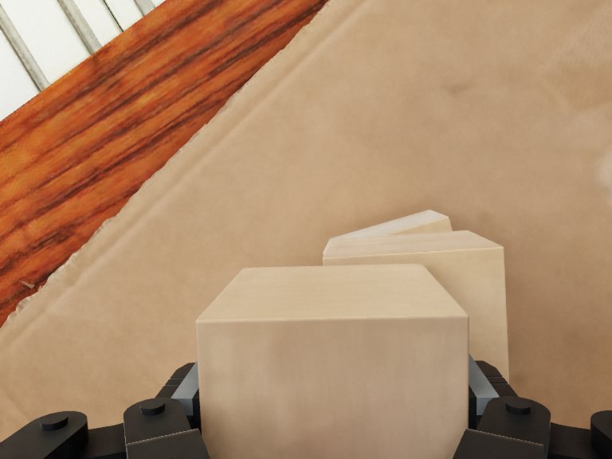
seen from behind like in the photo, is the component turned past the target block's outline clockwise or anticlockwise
clockwise
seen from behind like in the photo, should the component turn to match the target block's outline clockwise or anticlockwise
anticlockwise
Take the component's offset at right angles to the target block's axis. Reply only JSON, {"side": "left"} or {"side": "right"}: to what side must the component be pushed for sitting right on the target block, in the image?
{"side": "right"}
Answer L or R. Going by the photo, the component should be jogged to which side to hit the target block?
R
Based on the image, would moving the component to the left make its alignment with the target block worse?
Yes
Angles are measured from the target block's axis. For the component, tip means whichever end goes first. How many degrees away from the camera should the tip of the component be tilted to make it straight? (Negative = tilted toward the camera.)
2°
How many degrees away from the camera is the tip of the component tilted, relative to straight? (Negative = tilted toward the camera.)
-2°
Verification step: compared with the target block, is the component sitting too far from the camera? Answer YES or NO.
YES
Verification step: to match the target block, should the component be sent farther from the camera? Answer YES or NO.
NO
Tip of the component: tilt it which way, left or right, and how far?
3° to the right
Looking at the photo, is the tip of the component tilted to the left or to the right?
To the left.
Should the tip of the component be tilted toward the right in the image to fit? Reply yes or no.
yes
